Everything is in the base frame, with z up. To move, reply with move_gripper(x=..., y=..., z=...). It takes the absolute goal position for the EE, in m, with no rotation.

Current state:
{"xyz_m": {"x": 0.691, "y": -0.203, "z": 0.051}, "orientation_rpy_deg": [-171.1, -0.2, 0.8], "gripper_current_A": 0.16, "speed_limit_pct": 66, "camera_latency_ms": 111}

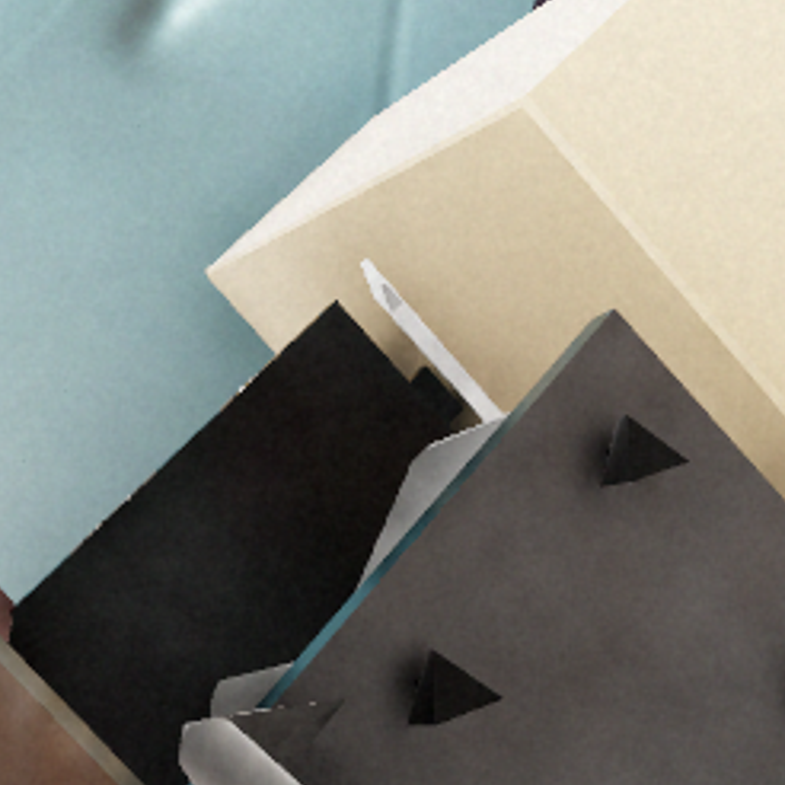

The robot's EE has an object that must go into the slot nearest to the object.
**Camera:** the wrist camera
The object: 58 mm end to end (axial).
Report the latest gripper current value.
0.16 A

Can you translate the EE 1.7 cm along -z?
move_gripper(x=0.691, y=-0.203, z=0.034)
